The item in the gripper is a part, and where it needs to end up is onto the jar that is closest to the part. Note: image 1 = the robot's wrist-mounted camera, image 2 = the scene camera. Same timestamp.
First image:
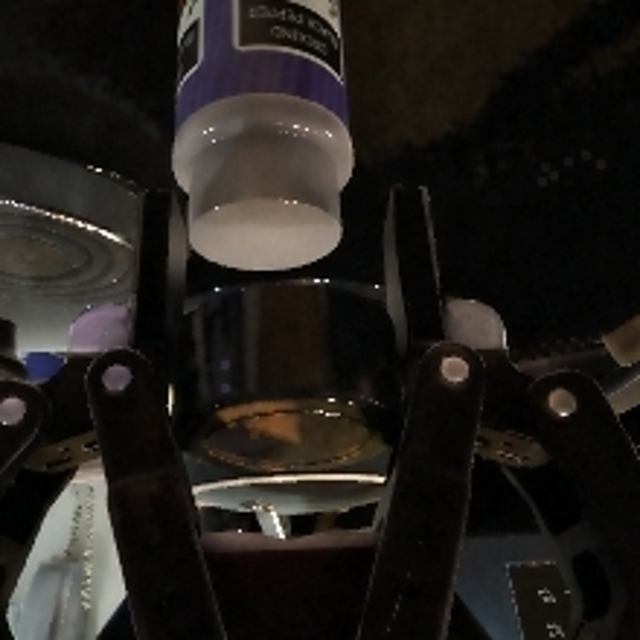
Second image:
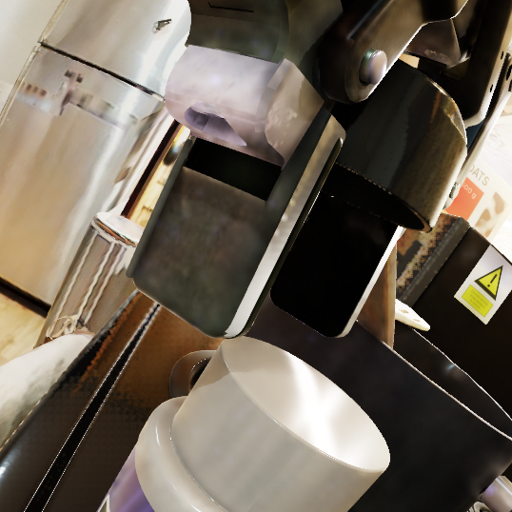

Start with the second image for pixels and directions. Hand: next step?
Swing the part's back end 7.1° to the right and 2.9° nearer to the camera, pivoting on its leading end. Move the part 20.4 mm to the right and 11.7 mm nearer to the camera. Then push it straight on.
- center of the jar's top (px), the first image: (265, 238)
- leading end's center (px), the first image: (285, 340)
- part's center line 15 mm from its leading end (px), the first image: (287, 409)
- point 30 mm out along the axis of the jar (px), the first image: (267, 351)
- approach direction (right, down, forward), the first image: [-0.03, -0.93, 0.36]
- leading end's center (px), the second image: (327, 180)
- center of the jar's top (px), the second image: (310, 397)
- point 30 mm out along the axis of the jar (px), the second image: (405, 264)
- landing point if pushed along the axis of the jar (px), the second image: (235, 324)
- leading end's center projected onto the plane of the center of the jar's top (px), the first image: (280, 189)
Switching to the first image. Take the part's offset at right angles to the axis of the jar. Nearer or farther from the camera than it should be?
nearer
